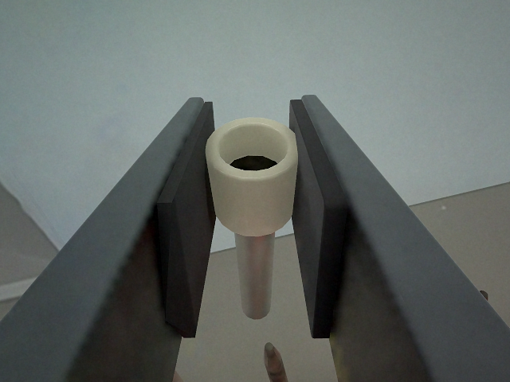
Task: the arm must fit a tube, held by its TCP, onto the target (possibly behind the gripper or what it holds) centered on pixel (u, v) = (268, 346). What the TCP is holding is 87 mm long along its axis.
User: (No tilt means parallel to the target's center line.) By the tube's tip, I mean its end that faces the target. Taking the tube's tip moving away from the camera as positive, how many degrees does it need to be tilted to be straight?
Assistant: -11°
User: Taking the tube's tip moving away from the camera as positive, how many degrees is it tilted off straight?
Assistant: 11°
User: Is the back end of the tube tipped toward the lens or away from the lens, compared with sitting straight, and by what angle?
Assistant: Toward the lens, 11°
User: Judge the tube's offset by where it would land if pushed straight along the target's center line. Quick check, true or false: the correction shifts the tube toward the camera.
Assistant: True
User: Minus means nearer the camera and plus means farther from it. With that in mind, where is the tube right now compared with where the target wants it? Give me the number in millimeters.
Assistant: +4.3 mm
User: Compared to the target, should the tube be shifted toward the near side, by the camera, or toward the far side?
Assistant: Toward the near side, 4.3 mm.
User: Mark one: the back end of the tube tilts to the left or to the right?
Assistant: right
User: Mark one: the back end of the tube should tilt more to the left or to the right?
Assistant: left
